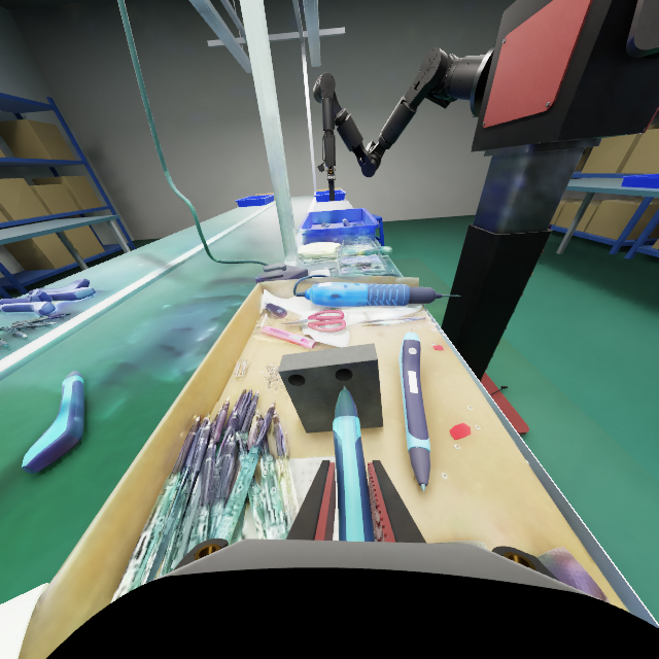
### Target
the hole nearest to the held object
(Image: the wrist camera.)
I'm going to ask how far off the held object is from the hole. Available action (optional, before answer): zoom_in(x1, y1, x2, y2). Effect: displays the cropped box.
zoom_in(290, 350, 400, 460)
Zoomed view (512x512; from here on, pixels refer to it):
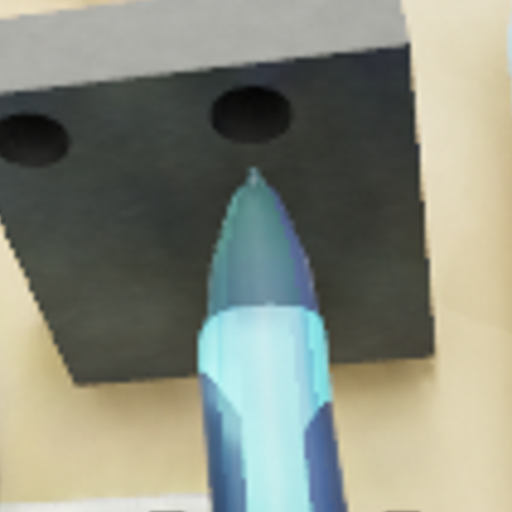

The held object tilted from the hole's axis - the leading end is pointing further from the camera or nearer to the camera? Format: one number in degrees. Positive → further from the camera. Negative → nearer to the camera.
-4.1

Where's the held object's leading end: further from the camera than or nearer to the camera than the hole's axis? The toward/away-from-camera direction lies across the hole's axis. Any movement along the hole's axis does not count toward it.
further

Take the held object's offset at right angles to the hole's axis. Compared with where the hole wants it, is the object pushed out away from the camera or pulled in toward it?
Pushed out

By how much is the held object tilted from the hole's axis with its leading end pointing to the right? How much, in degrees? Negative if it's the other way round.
0.2

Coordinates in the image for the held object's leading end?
x=253, y=169

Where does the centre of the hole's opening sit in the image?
x=251, y=115

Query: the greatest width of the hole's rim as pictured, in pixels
84

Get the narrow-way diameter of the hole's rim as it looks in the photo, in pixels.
57

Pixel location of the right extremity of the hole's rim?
x=293, y=114

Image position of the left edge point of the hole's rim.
x=209, y=117

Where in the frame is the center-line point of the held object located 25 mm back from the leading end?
x=258, y=299

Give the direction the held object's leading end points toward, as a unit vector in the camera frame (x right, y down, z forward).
[0.02, -0.64, 0.77]

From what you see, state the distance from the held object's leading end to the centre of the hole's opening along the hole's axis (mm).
3.8

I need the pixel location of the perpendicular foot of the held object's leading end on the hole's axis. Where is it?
x=252, y=131

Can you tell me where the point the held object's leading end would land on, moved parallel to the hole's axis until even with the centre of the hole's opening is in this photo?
x=253, y=153

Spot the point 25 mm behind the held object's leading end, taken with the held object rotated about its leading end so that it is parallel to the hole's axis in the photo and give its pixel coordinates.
x=259, y=293
